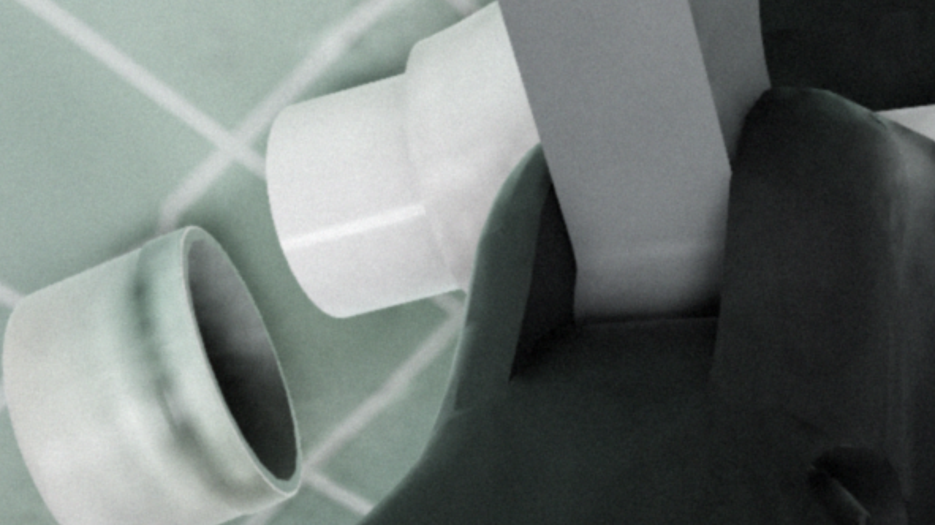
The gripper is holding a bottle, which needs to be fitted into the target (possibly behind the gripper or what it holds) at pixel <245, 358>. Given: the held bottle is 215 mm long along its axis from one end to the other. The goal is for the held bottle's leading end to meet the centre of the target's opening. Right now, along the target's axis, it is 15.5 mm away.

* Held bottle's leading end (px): (322, 210)
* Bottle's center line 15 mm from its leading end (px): (423, 183)
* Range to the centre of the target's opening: 16.8 cm
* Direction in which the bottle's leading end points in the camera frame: [-0.96, 0.26, 0.14]
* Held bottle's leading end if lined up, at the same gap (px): (357, 311)
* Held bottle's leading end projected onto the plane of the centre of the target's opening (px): (213, 253)
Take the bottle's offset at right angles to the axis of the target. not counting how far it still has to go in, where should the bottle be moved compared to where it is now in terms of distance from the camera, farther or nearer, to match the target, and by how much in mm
nearer, 4.9 mm
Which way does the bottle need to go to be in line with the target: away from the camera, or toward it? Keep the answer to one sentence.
It needs to go toward the camera.
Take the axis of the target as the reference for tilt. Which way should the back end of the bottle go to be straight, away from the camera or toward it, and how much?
Away from the camera, 15.7 degrees.
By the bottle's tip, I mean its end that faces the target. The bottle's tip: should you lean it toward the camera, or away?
toward
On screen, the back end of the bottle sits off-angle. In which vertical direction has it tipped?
Down
